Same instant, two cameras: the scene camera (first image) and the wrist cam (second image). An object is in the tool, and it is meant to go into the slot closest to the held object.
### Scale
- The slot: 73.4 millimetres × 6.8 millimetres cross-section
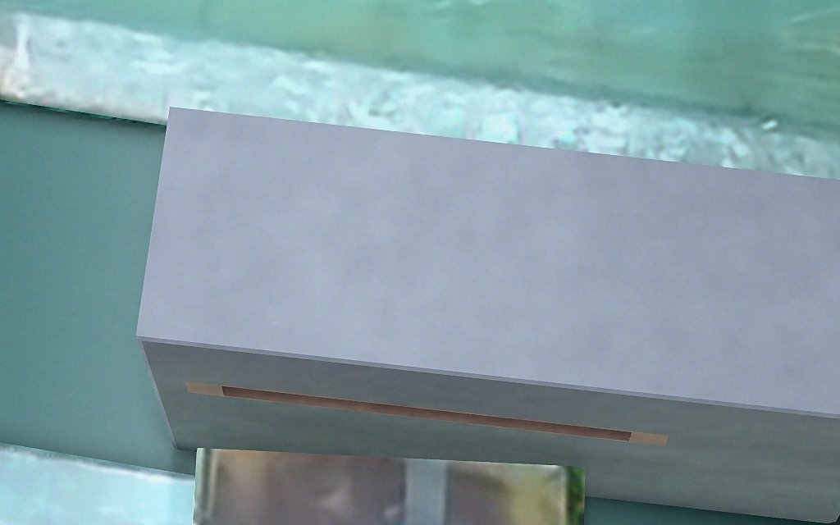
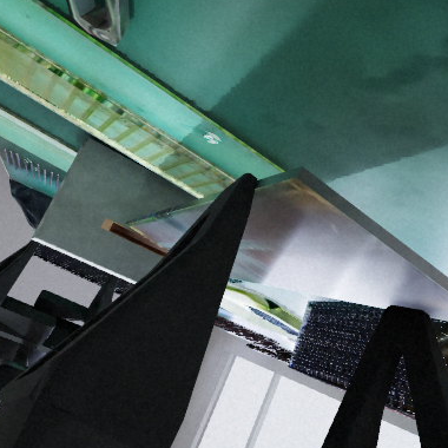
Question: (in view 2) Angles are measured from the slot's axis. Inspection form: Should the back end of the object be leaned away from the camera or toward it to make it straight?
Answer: The back end should be leaned 5.4° away from the camera.

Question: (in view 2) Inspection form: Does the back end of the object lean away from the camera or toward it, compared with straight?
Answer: The back end leans 5.4° toward the camera.

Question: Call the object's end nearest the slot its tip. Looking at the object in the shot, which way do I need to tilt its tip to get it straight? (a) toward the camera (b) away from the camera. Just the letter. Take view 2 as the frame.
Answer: a

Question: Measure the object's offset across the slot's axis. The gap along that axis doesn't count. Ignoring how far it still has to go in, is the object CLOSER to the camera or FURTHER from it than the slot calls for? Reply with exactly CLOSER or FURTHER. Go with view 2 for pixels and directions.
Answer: FURTHER

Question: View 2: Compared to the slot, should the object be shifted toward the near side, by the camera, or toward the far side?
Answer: Toward the near side, 5.8 mm.

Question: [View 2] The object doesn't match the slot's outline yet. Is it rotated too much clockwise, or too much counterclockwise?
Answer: It's rotated too much clockwise.

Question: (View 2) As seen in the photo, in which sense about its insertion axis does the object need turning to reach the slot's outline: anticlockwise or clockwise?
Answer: anticlockwise
